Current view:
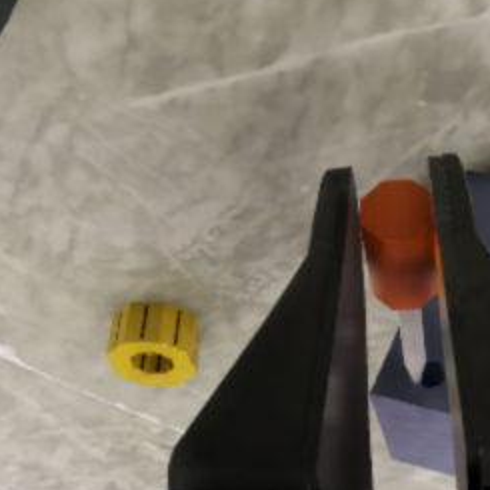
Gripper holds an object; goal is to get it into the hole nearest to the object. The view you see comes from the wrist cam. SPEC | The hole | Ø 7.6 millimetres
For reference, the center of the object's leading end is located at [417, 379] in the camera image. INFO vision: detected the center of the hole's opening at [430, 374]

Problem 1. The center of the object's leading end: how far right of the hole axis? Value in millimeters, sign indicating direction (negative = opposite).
-3.6
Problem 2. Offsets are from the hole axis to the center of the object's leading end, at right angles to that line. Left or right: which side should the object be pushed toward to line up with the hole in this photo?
right
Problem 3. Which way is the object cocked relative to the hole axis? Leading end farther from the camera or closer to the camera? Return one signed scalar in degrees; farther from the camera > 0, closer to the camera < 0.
5
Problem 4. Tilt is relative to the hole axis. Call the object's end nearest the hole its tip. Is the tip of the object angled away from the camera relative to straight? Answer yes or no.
yes
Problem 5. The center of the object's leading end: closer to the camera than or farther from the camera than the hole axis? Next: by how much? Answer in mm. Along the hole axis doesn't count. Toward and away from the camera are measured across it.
2.5 mm closer
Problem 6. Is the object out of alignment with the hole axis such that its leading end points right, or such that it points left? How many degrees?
4° left
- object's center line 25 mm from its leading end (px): [411, 333]
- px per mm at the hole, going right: 4.0
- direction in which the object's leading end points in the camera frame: [0.16, 0.65, 0.74]
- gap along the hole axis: 3.4 mm
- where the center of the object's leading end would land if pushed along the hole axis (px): [418, 386]
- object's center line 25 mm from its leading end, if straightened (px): [403, 326]
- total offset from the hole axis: 4.4 mm
